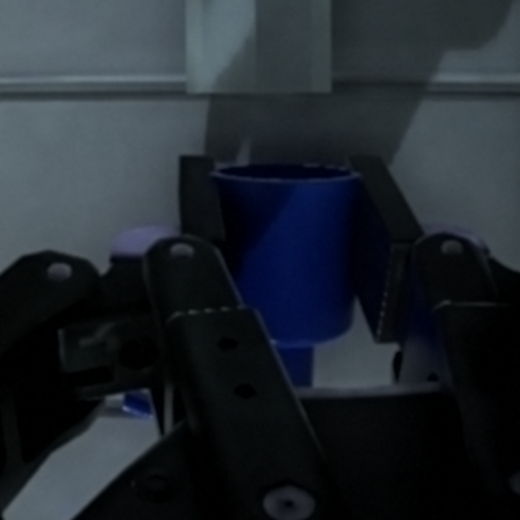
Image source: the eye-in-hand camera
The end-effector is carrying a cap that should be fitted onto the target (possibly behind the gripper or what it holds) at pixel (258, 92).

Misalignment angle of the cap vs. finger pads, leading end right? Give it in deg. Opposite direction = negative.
0
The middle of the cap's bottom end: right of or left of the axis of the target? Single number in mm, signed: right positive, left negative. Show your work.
Leading end at [284, 171], target at [258, 92]
Gap along the axis ≈ 15.1 mm
Pushed straight on, it lands at [284, 93]
Its miss has a component of 25.8 px right
Scale that way ≈ 5.46 px/mm
Offset = 25.8 / 5.46 = 4.7 mm
=> 4.7
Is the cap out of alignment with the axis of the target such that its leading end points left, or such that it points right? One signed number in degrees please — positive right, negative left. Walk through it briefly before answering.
Leading end at [284, 171]
30 mm back along its center line: [280, 321]
If it were straight, that would be at [282, 322]
The difference has a component of 1.9 px left
At about 5.03 px/mm, that's 1.9 / 5.03 = 0.4 mm
Its rear end leans asin(0.4 / 30) = 1° that way, so its leading end points right
=> 1
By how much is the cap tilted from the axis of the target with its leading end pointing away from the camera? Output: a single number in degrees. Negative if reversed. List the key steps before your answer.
Leading end at [284, 171]
30 mm back along its center line: [280, 321]
If it were straight, that would be at [282, 322]
The difference has a component of 1.1 px away from the camera
At about 1.28 px/mm, that's 1.1 / 1.28 = 0.9 mm
Its rear end leans asin(0.9 / 30) = 2° that way, so its leading end points toward the camera
=> -2
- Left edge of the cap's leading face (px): [205, 170]
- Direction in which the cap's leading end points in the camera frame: [0.00, -1.00, -0.08]
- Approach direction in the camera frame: [-0.01, -1.00, -0.05]
